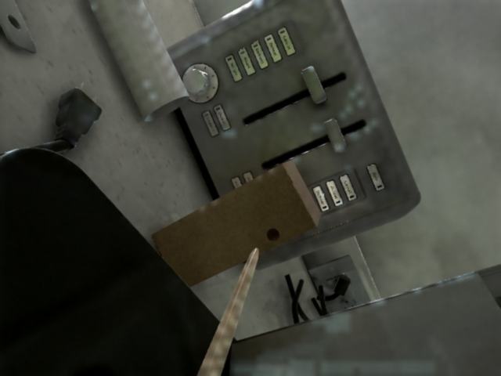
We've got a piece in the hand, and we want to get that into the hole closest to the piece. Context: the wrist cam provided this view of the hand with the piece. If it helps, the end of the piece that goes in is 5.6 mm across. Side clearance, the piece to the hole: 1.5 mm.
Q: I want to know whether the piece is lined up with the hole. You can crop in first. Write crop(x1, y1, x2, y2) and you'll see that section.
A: crop(210, 190, 310, 290)
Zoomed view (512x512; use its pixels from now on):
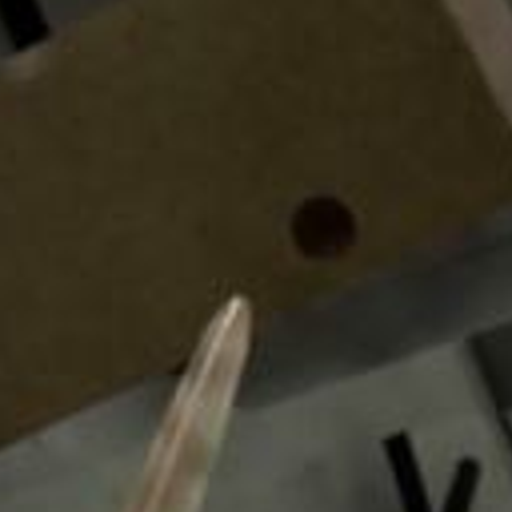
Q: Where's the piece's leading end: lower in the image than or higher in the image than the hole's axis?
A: Lower
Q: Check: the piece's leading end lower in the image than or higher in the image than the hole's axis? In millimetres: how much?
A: Lower, 1.7 mm
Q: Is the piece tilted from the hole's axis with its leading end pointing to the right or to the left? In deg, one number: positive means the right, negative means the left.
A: -7
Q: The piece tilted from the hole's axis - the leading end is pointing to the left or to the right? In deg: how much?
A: Left, 7°
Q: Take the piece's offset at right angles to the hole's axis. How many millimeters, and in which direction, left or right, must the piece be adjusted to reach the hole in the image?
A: 4.0 mm, right
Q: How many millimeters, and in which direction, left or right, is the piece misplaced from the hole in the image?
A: 4.0 mm, left
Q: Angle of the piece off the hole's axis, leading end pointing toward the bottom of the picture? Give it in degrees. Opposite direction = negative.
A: -1
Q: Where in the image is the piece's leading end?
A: (239,305)
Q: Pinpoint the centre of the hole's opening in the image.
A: (323,228)
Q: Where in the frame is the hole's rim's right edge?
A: (355,230)
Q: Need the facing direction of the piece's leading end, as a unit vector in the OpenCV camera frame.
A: [0.13, -0.15, 0.98]
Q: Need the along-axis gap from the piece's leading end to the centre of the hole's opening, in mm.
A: 30.0 mm
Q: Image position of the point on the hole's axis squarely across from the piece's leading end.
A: (272,293)
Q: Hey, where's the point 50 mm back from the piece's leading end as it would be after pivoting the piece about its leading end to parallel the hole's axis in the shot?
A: (108,463)
